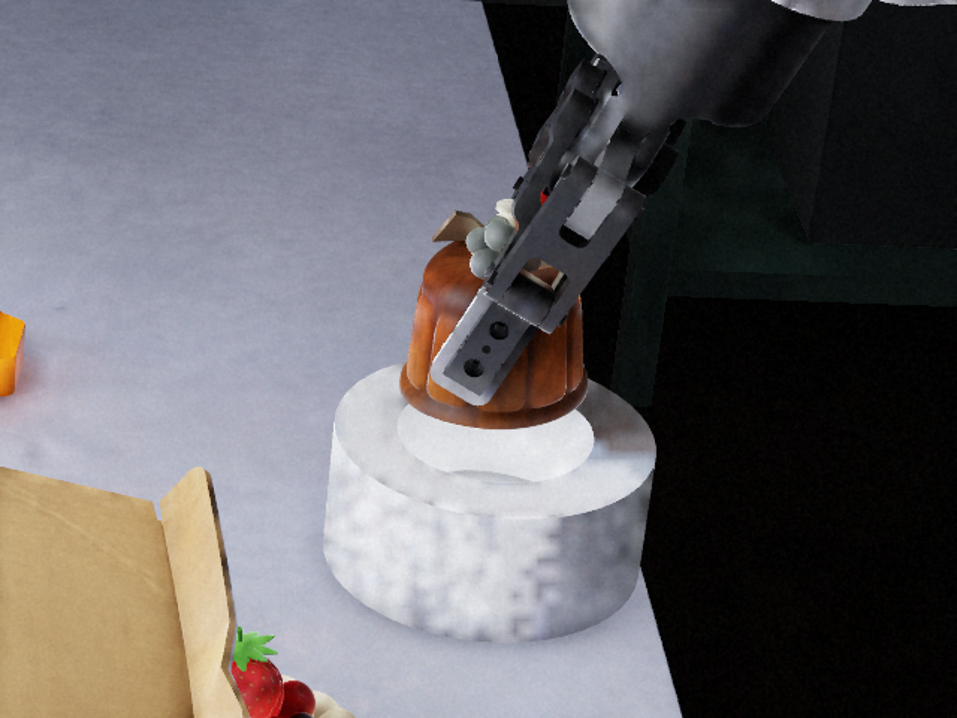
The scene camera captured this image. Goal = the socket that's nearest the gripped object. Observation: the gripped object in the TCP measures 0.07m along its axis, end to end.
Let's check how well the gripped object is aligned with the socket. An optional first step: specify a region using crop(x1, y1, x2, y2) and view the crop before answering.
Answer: crop(330, 110, 780, 560)
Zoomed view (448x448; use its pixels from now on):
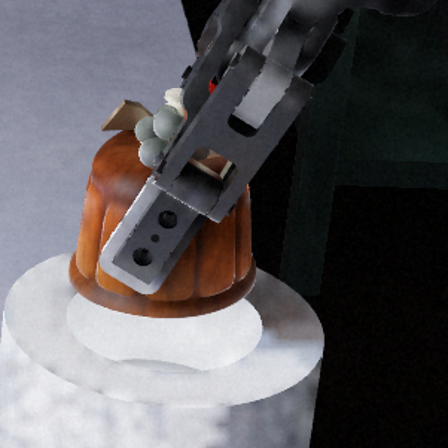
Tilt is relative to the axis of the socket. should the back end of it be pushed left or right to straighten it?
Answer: right
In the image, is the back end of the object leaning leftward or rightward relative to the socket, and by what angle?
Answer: Leftward, 4°
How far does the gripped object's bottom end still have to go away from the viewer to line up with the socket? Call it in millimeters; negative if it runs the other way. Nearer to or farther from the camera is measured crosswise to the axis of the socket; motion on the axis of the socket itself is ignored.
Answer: -15
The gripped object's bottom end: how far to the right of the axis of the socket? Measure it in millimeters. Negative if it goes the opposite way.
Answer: -2
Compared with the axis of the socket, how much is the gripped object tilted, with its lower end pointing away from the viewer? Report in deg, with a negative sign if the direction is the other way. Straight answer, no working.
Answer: -1
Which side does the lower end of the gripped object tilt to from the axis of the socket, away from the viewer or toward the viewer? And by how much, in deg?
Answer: Toward, 1°
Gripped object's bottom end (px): [162, 276]
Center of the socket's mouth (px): [164, 320]
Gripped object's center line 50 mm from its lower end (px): [168, 142]
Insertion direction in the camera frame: [-0.10, 0.87, 0.48]
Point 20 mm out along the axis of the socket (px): [170, 268]
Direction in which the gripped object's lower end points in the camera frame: [-0.04, 0.89, 0.46]
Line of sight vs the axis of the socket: 60°
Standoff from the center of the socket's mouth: 8 mm
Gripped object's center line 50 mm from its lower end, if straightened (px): [178, 144]
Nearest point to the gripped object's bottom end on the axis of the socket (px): [167, 300]
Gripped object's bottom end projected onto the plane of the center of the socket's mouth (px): [160, 297]
